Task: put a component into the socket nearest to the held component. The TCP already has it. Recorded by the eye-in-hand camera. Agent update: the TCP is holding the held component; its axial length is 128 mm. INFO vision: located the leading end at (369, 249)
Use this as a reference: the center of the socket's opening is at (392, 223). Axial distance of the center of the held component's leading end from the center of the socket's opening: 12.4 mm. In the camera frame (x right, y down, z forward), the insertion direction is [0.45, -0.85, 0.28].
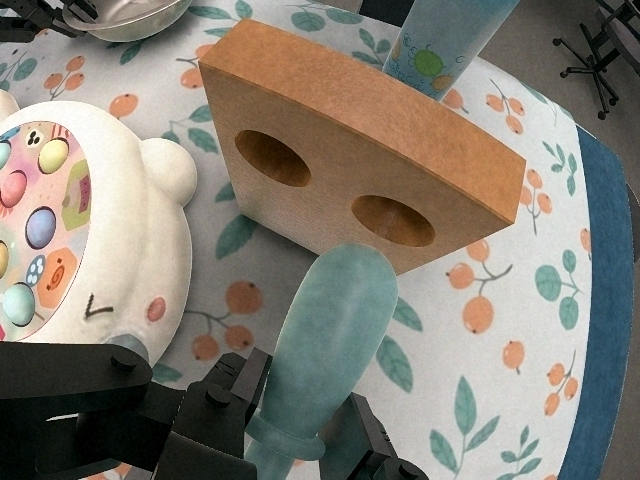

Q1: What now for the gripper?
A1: Tilt the component's rear end 4° away from the camera, pivoting on its leading end. Shift the component 3 mm right. Then slide it straight in.
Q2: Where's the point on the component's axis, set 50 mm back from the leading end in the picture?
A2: (305, 387)
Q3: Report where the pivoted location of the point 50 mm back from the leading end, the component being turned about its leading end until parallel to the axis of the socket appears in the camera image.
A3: (302, 384)
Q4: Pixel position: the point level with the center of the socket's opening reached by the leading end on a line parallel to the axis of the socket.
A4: (383, 219)
